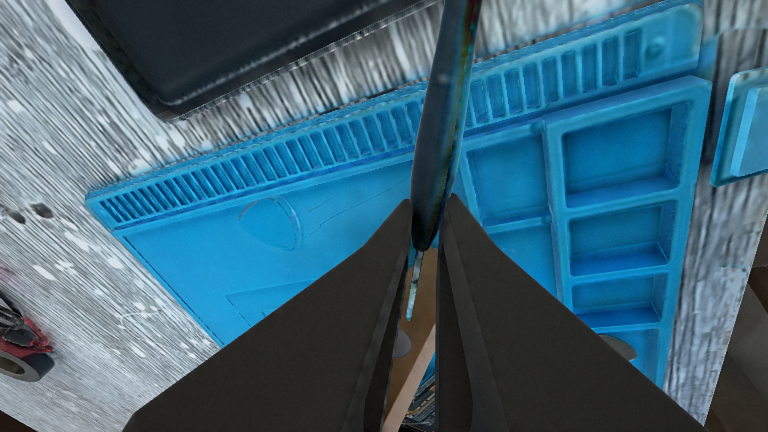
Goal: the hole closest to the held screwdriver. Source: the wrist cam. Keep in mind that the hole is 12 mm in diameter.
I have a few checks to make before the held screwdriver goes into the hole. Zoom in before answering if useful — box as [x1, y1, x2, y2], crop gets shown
[340, 240, 500, 400]
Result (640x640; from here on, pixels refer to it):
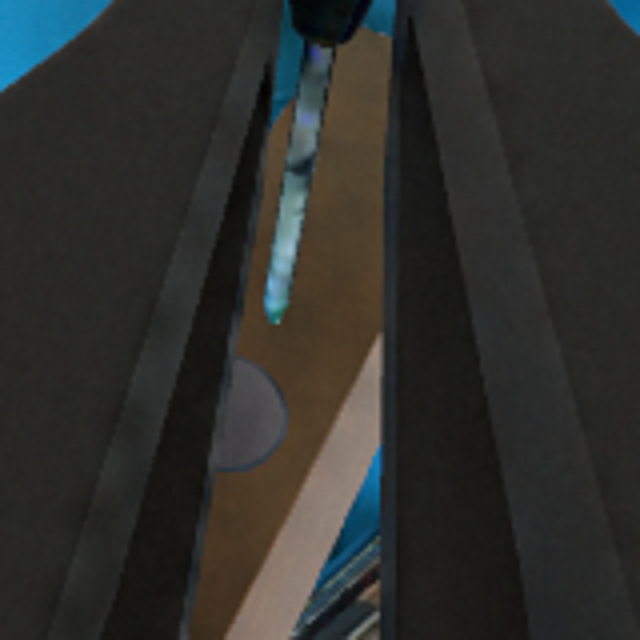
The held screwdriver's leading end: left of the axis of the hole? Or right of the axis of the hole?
right
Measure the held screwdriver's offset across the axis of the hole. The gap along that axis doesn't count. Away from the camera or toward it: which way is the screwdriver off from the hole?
toward
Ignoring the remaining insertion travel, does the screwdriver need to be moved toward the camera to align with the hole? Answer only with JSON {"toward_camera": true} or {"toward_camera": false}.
{"toward_camera": false}
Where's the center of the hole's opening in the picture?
(220, 409)
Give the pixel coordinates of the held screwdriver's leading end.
(272, 321)
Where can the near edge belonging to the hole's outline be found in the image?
(209, 466)
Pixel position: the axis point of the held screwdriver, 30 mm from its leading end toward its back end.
(317, 65)
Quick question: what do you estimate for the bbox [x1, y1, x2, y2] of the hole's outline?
[158, 356, 283, 467]
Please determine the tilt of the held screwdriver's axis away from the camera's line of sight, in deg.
39°
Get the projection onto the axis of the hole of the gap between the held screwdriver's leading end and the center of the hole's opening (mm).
15.5 mm
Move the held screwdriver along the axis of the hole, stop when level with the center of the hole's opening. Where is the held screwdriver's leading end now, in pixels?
(252, 424)
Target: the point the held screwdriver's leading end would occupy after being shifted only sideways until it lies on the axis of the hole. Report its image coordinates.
(238, 306)
